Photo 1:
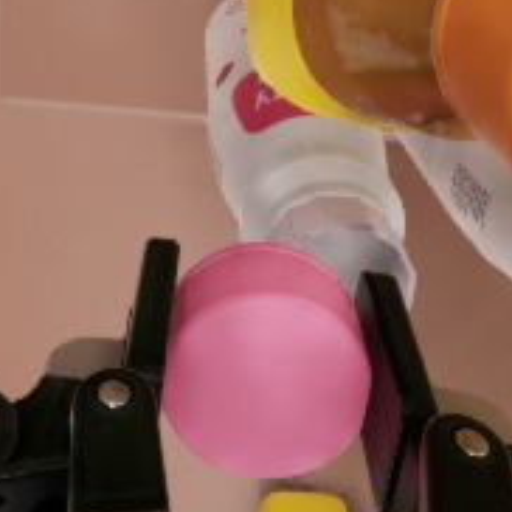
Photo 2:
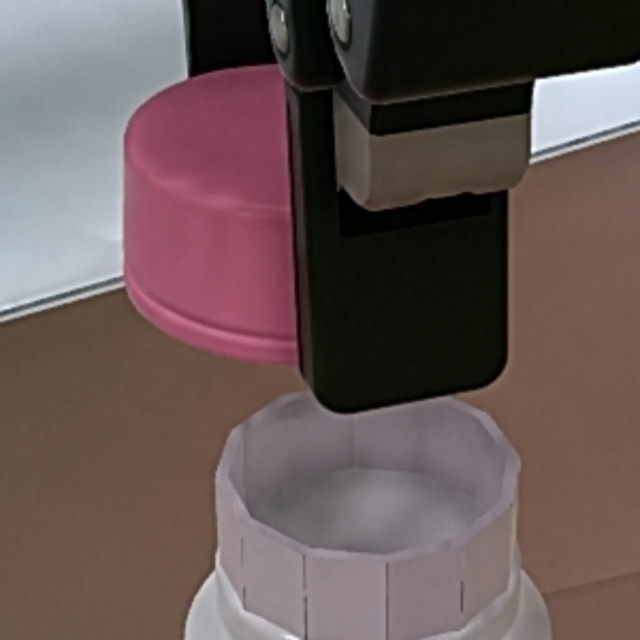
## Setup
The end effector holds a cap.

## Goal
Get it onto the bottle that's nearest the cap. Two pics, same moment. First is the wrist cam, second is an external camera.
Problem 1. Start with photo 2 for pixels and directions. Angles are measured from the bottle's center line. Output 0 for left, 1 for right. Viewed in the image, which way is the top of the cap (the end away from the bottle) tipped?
1

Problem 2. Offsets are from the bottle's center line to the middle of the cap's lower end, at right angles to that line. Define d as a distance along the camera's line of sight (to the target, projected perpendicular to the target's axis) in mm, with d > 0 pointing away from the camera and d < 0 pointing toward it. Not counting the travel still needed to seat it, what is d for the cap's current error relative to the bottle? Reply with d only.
18.2

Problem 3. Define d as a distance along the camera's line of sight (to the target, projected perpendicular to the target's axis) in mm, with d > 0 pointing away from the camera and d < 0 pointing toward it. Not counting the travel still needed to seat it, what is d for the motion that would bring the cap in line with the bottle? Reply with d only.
-18.2

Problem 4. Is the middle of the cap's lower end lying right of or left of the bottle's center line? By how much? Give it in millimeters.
7.6 mm left

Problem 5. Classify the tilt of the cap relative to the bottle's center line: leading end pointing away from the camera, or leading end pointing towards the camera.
Towards
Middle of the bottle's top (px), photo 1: [342, 288]
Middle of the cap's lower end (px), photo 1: [260, 325]
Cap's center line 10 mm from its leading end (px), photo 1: [262, 358]
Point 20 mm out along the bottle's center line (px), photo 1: [363, 352]
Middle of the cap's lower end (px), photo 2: [299, 283]
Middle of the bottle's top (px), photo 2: [369, 466]
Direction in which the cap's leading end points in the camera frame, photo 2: [-0.08, 0.84, 0.53]
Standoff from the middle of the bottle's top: 12.7 mm
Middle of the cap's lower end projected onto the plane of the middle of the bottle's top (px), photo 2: [301, 374]
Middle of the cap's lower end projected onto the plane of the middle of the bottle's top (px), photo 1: [255, 287]
